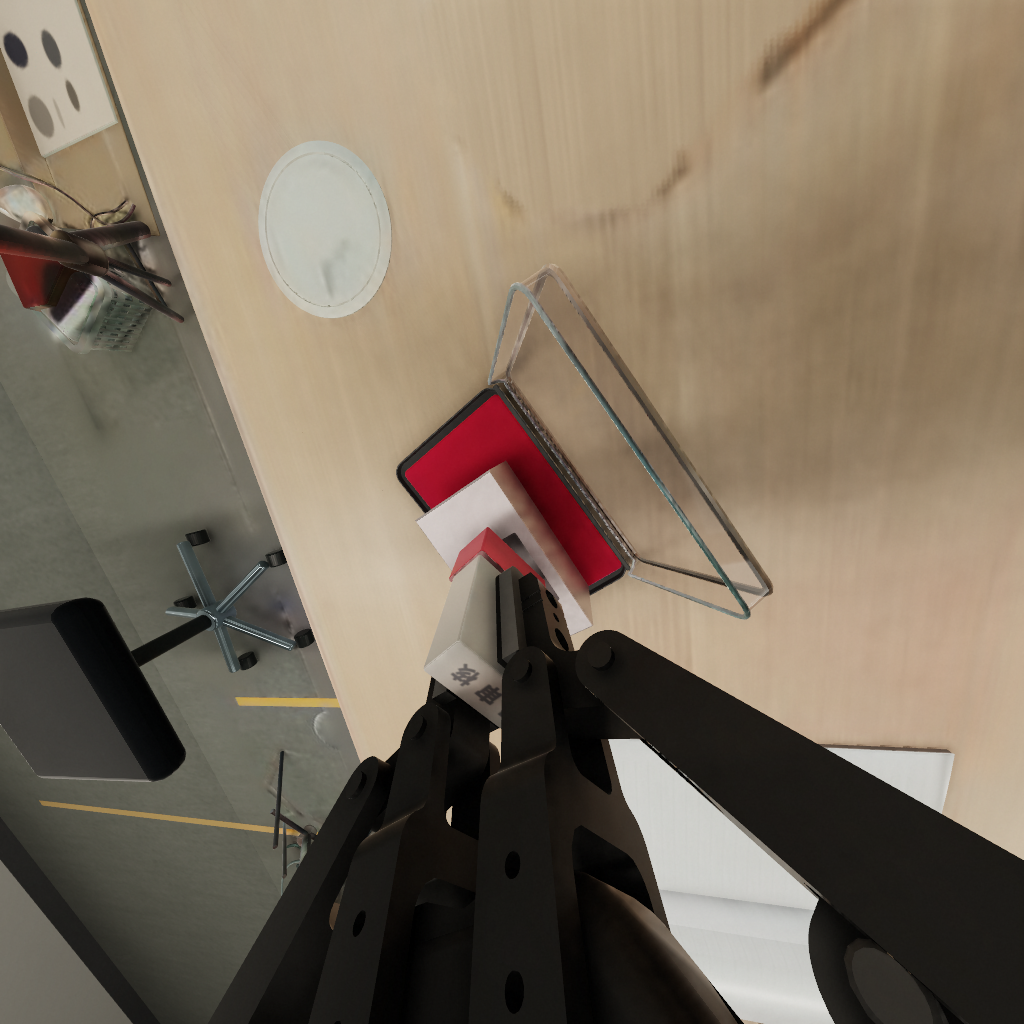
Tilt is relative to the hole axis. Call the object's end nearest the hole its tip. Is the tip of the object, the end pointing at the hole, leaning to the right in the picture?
No
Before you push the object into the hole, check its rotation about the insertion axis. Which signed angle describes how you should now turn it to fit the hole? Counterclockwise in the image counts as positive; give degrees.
-9°
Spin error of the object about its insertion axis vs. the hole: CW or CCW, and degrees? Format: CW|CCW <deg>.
CCW 9
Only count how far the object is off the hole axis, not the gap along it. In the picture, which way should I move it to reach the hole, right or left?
right
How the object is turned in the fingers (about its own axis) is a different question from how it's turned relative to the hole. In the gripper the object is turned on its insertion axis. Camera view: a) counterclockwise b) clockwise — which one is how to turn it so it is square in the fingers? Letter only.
b
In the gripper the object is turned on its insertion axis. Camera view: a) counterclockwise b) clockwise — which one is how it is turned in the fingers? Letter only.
a
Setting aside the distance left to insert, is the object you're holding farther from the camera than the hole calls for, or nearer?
Nearer
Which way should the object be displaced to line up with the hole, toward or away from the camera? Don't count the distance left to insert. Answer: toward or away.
away
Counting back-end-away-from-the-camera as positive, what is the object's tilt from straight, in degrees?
2 degrees
